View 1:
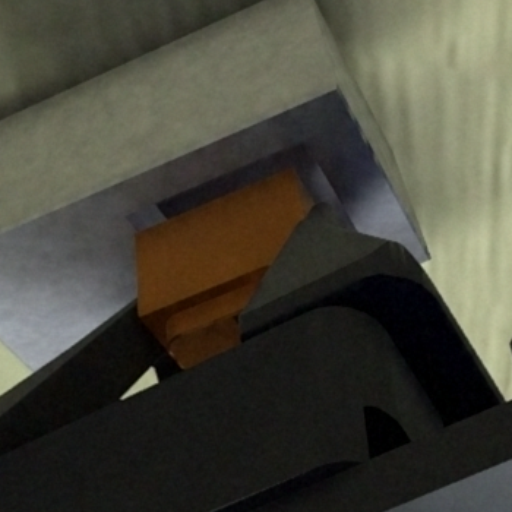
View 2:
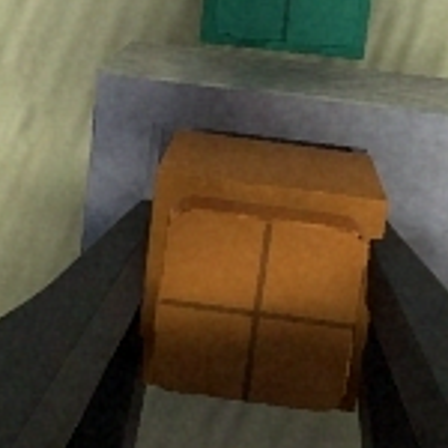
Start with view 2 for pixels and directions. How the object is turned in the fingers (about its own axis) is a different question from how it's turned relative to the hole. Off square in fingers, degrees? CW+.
+5°
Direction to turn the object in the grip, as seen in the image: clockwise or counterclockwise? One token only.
counterclockwise
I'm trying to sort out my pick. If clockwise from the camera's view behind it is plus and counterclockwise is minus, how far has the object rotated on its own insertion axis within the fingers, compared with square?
5°
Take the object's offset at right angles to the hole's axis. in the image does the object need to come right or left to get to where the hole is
left
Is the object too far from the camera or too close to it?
Too close to the camera, by 1.6 mm.
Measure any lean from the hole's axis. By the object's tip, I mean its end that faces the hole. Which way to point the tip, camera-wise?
Away from the camera.
